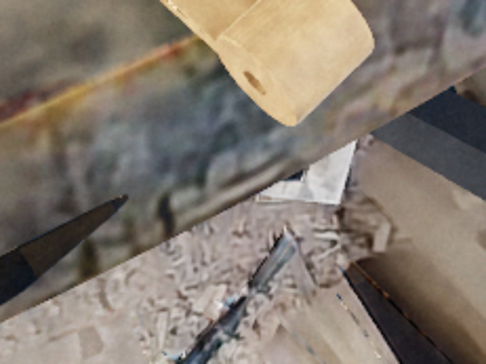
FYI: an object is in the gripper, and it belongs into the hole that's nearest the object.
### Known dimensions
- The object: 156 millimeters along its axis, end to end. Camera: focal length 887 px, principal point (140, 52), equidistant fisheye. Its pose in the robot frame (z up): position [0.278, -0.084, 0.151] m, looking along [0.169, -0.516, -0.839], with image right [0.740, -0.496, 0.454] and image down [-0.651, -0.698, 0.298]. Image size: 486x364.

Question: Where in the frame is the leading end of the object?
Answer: (127, 196)
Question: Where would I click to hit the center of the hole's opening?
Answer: (254, 83)
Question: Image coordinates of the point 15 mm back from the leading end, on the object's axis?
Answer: (52, 246)
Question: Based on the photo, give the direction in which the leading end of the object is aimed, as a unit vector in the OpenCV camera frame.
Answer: [0.81, -0.51, 0.29]
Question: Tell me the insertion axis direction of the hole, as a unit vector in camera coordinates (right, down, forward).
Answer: [0.74, -0.65, 0.17]
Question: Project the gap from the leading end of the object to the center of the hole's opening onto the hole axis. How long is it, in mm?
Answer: 29.1 mm
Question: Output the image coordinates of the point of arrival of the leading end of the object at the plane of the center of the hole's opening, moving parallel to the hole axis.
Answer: (253, 81)
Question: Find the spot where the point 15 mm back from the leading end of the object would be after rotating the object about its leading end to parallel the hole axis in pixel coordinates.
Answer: (60, 256)
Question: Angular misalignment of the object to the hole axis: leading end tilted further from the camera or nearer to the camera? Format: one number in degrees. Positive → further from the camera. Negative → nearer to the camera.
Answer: 8.2
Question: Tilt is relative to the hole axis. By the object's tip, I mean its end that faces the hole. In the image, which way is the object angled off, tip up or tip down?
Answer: Tip down
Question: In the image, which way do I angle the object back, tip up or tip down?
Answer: Tip up
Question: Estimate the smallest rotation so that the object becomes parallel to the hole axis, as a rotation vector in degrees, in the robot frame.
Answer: [0, -1, 11]
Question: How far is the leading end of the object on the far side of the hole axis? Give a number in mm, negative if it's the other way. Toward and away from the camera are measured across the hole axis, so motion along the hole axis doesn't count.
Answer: -0.3
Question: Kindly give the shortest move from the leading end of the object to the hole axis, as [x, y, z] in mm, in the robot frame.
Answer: [0.0, -0.5, 0.0]
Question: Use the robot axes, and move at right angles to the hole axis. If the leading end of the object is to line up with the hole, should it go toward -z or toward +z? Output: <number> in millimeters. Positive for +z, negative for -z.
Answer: 0.0
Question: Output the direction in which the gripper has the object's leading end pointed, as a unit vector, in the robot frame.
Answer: [0.98, -0.20, -0.03]
